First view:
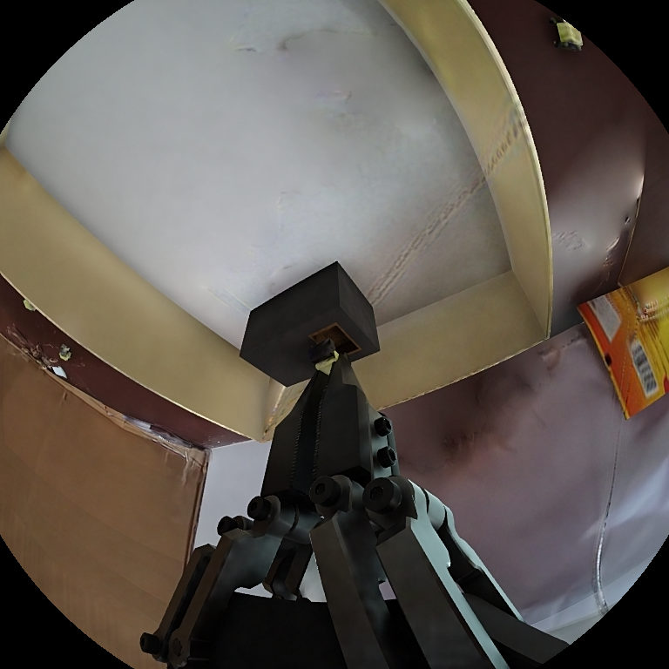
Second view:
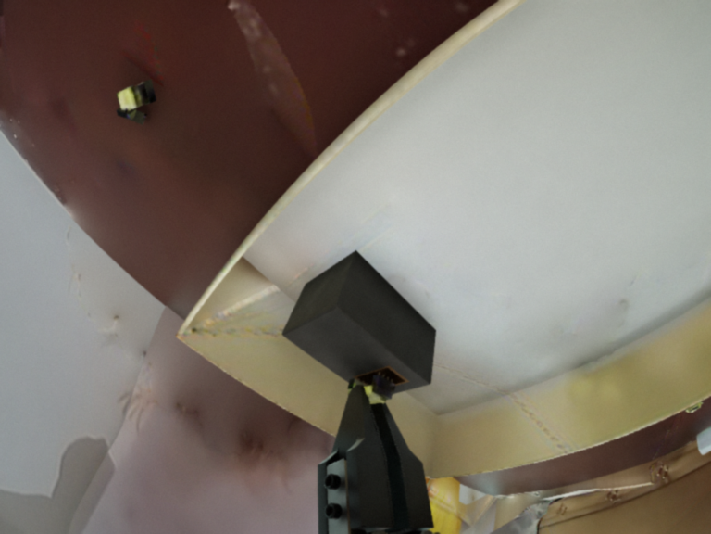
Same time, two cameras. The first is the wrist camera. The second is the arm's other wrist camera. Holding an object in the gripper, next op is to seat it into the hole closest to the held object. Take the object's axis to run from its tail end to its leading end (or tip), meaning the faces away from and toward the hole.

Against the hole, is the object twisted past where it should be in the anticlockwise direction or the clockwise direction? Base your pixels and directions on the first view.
clockwise
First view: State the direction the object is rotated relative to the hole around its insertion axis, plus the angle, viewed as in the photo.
clockwise, 3°
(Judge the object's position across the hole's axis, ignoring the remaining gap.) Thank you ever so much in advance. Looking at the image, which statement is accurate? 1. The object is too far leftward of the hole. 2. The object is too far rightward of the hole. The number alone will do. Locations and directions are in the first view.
1
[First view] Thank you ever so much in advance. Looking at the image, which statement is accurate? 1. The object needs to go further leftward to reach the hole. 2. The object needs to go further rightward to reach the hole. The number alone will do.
2
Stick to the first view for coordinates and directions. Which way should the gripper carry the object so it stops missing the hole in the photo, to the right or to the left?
It should carry it to the right.
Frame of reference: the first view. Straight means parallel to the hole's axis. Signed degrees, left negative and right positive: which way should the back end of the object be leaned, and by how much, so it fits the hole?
-8°
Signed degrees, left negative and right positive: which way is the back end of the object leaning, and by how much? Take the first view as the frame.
+8°
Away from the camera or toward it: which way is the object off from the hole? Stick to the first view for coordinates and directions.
away
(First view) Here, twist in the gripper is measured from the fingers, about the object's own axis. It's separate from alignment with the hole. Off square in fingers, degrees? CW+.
+5°
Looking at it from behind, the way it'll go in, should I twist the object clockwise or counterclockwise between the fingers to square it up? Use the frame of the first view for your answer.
counterclockwise
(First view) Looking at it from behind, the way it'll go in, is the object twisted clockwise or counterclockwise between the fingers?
clockwise
